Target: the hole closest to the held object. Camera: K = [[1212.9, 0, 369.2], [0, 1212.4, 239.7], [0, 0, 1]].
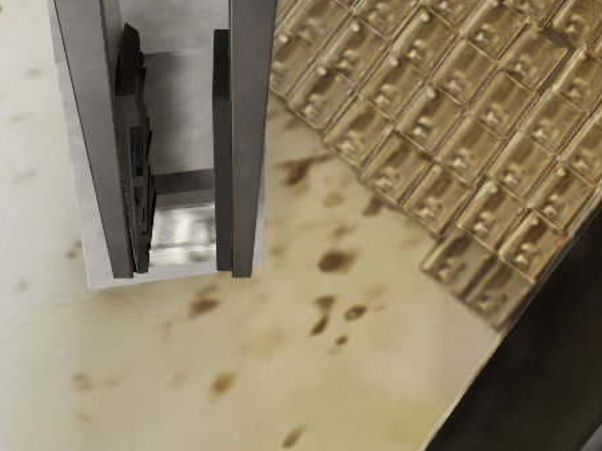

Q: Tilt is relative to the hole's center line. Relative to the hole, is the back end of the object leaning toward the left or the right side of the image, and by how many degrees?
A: Toward the left side, 10 degrees
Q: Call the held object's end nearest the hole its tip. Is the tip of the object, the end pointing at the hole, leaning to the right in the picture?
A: Yes
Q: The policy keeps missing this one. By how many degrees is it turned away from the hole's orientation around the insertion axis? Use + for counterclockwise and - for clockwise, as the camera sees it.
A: 9°
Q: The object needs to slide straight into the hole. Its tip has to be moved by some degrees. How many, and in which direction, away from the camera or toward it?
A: 2 degrees, toward the camera.
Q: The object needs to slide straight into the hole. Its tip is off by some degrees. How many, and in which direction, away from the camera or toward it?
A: 2 degrees, away from the camera.
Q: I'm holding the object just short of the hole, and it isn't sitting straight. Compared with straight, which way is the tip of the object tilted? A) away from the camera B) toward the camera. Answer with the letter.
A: A
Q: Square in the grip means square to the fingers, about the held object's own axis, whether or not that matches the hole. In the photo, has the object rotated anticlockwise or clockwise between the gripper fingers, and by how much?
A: It has rotated 8° anticlockwise between the fingers.
